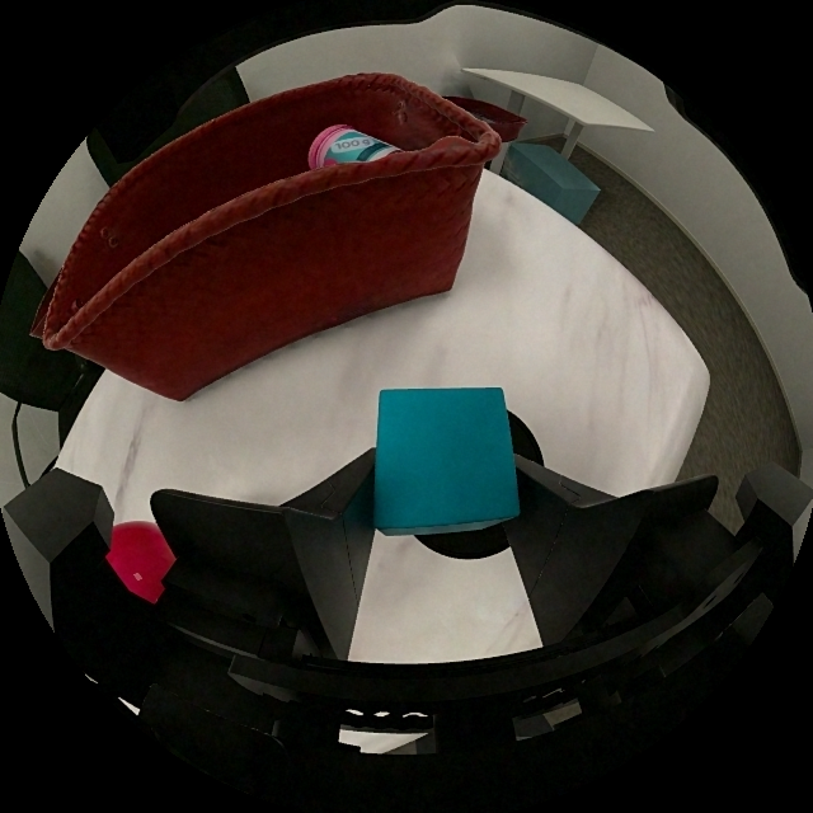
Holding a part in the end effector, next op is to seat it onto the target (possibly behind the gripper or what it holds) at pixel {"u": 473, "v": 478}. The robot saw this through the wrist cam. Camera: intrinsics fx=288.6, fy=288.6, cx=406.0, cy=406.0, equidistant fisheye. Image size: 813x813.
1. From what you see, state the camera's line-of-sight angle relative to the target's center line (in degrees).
14 deg
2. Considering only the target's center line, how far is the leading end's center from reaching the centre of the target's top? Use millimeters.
Hard to tell from nearly end-on: roughly 20 to 37 mm. A side view would settle it.
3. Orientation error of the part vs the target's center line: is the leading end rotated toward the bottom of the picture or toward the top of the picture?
Down
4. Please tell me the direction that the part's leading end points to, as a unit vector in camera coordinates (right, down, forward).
[-0.03, 0.48, 0.87]
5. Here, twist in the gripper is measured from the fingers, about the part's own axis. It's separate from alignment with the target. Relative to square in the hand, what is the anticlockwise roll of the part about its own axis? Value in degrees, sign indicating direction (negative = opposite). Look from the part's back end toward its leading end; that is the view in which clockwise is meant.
0
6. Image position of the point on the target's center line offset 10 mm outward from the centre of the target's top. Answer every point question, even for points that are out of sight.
(478, 479)
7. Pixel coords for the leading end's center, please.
(434, 483)
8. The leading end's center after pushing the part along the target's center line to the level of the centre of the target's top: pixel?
(427, 481)
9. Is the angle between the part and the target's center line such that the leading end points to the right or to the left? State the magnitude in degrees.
Left, 1 deg
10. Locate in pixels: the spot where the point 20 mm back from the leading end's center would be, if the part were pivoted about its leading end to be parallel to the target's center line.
(440, 485)
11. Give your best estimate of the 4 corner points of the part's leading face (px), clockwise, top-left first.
(386, 434), (477, 435), (485, 533), (383, 535)
